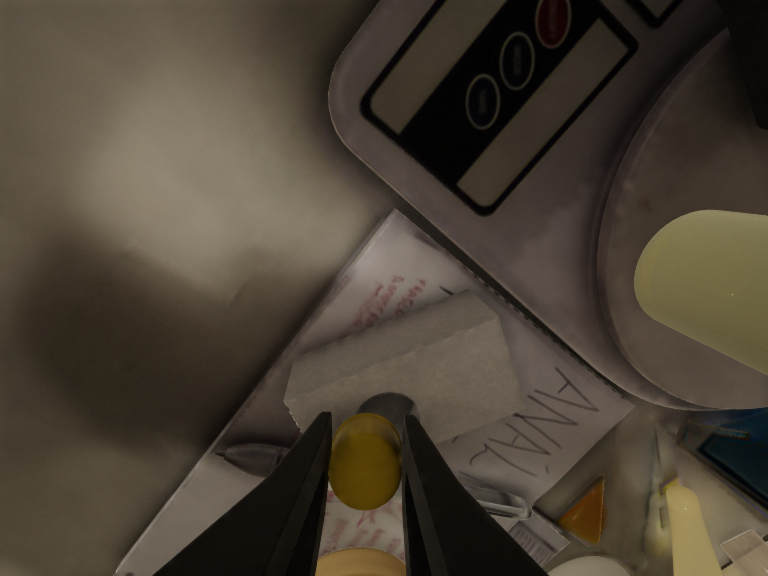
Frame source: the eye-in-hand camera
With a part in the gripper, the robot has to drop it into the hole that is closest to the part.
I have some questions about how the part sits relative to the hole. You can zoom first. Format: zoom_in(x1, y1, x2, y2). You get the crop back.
zoom_in(270, 320, 460, 510)
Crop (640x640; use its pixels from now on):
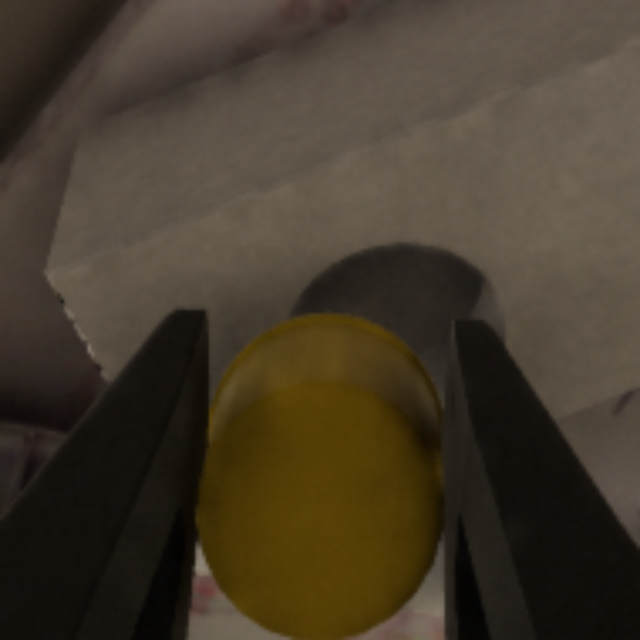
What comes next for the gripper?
Tilt the part's back end 25° to the far side, pivoting on its leading end. Shift the part 7.9 mm right and 1.8 mm to the far side. Then push it straight in.
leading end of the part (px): [326, 435]
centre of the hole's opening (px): [395, 341]
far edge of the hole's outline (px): [407, 431]
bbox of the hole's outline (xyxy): [284, 243, 505, 433]
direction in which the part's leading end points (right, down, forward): [-0.02, 0.12, 0.99]
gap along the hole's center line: 13.6 mm
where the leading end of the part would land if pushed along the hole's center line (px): [317, 339]
